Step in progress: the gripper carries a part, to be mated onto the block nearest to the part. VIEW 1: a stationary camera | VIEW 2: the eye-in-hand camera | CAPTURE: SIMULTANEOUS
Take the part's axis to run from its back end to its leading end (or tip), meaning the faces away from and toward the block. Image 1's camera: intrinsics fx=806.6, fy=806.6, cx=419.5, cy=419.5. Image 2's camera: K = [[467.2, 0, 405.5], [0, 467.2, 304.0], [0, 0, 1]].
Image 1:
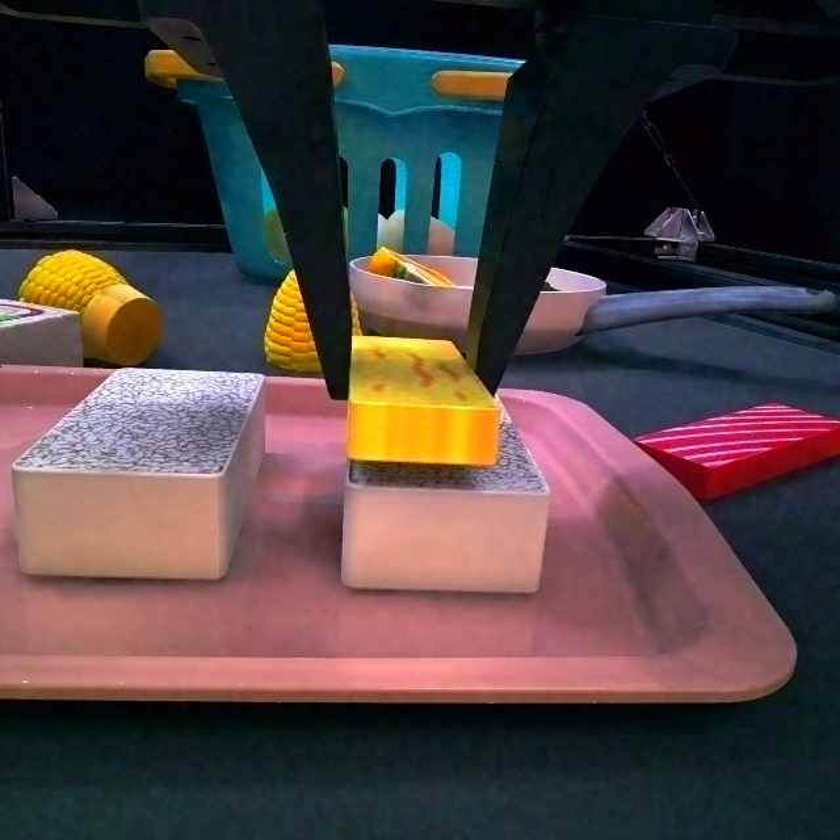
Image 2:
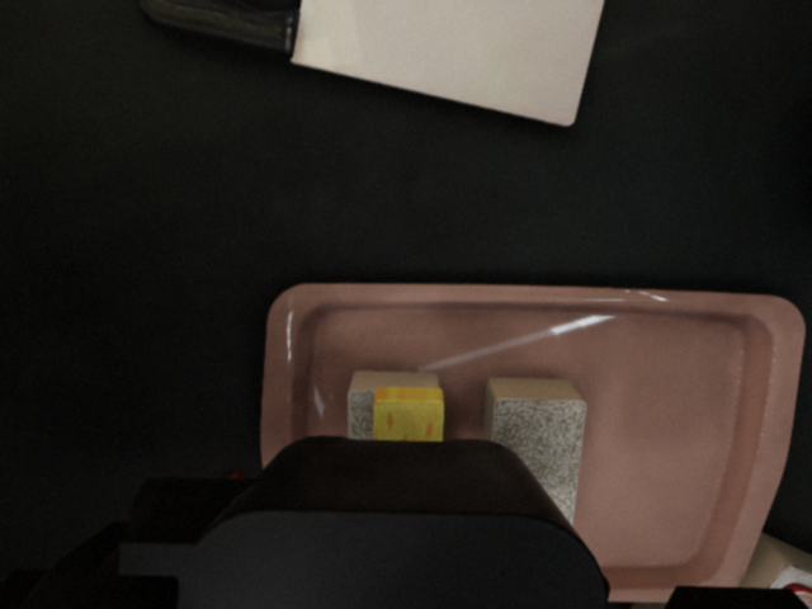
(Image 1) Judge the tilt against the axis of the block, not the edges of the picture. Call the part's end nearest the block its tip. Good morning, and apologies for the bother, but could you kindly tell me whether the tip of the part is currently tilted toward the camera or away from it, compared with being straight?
Toward
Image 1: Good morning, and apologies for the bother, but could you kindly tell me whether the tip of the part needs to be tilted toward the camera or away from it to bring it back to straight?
Away
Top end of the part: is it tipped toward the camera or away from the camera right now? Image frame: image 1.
away
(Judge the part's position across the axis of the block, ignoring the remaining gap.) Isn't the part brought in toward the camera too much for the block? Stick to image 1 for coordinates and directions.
Yes
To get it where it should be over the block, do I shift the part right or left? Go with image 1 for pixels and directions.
right
